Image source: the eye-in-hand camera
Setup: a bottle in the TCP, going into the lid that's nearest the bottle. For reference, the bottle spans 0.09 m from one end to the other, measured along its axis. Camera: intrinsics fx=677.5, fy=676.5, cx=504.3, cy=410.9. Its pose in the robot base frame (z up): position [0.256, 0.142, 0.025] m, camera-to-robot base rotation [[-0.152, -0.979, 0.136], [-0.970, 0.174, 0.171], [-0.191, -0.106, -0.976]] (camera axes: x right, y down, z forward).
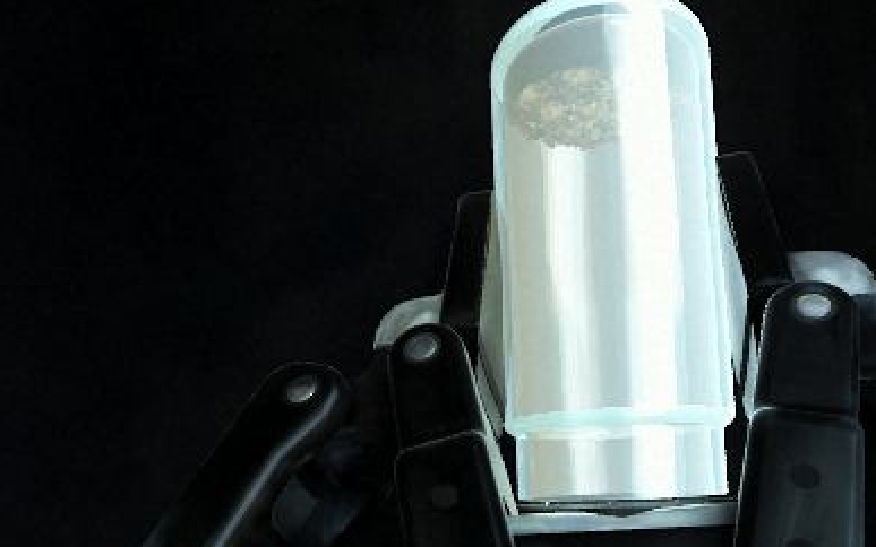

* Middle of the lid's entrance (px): (630, 501)
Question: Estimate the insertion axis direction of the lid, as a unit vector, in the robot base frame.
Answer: [-0.99, 0.11, 0.01]
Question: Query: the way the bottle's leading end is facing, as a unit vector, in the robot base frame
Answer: [-0.99, 0.12, -0.02]
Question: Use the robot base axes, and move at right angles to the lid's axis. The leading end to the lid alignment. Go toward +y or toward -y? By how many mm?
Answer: 1.8 mm -y
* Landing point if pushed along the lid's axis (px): (620, 502)
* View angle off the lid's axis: 89°
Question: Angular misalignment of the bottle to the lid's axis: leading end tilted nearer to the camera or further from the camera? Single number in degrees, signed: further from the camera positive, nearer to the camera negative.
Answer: 2
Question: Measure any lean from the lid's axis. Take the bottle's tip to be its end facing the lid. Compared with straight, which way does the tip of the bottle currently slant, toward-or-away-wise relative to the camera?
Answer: Away from the camera
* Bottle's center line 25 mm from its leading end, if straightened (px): (612, 365)
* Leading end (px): (620, 496)
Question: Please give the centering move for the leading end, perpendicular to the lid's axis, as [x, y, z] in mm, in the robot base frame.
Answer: [-0.2, -1.8, -1.7]
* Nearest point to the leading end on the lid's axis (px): (630, 495)
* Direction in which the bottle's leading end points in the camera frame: [0.04, 0.99, -0.09]
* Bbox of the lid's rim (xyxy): [524, 497, 742, 506]
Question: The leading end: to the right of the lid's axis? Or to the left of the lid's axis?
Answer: Left
